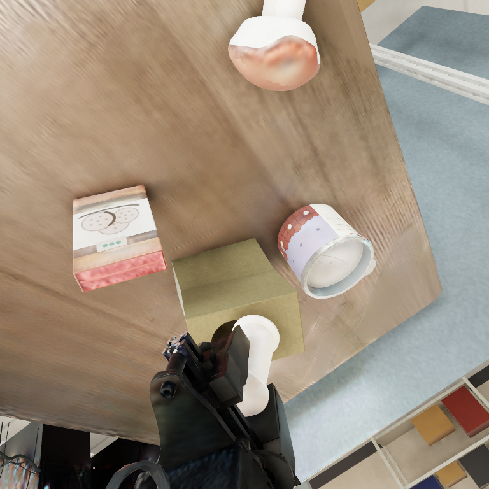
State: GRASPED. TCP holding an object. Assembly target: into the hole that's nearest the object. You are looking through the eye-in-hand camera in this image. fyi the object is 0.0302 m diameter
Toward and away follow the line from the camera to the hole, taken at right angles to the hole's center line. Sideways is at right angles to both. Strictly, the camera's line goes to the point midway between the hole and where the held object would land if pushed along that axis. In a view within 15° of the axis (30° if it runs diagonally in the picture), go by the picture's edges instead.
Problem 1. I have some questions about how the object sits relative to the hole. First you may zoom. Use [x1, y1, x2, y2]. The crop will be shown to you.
[180, 260, 310, 390]
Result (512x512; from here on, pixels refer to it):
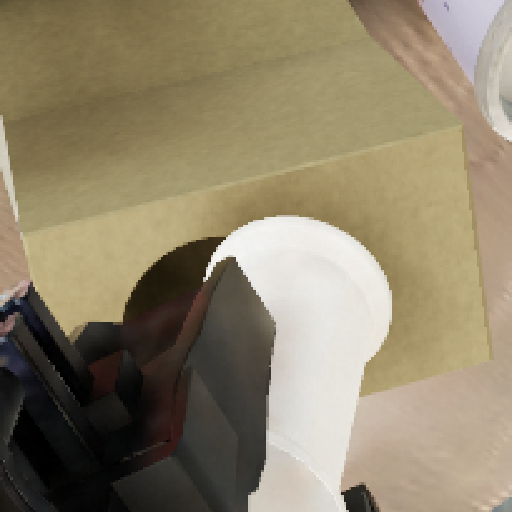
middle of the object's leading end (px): (298, 296)
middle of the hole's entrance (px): (213, 321)
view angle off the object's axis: 37°
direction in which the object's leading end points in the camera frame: [0.20, -0.36, 0.91]
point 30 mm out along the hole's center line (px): (254, 419)
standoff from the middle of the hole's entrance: 11.6 mm
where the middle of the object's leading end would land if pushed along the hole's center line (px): (280, 264)

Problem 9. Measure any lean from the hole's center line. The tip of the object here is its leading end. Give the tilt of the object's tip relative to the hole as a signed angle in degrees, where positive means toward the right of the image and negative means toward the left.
+26°

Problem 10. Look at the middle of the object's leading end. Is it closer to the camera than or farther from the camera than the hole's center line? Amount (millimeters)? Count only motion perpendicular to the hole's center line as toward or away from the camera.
closer, 3.9 mm

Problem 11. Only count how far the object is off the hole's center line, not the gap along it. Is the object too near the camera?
Yes
